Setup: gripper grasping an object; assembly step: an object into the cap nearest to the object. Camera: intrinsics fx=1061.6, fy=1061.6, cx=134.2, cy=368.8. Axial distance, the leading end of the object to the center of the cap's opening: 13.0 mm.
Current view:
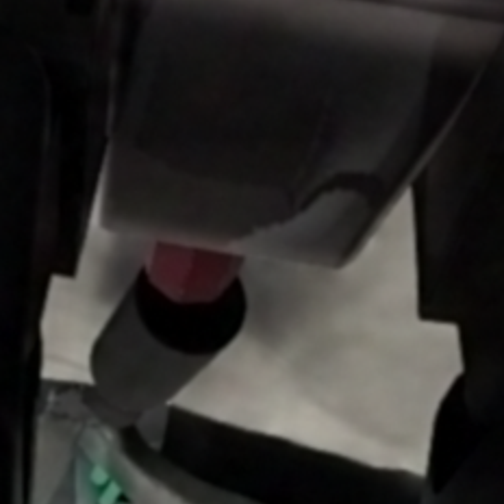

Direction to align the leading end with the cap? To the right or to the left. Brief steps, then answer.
Leading end at (190, 259), cap at (191, 298)
Gap along the axis ≈ 13.0 mm
Pushed straight in, it lands at (165, 293)
Its miss has a component of 26.2 px to the left
Scale that way ≈ 6.77 px/mm
Offset = 26.2 / 6.77 = 3.9 mm
=> right
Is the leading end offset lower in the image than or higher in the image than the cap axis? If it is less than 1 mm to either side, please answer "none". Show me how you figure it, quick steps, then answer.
Leading end at (190, 259), cap at (191, 298)
Gap along the axis ≈ 13.0 mm
Pushed straight in, it lands at (165, 293)
Its miss has a component of 3.7 px toward the top of the picture
Scale that way ≈ 6.59 px/mm
Offset = 3.7 / 6.59 = 0.6 mm
=> none
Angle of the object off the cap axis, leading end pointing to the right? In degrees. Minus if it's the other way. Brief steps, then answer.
Leading end at (190, 259)
50 mm back along its center line: (268, 40)
If it were straight, that would be at (350, 49)
The difference has a component of 81.0 px to the left
At about 10.92 px/mm, that's 81.0 / 10.92 = 7.4 mm
Its rear end leans asin(7.4 / 50) = 9° that way, so its leading end points to the right
=> 9
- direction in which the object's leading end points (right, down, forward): [-0.08, 0.28, 0.96]
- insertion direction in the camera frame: [-0.23, 0.27, 0.94]
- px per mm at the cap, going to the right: 6.7
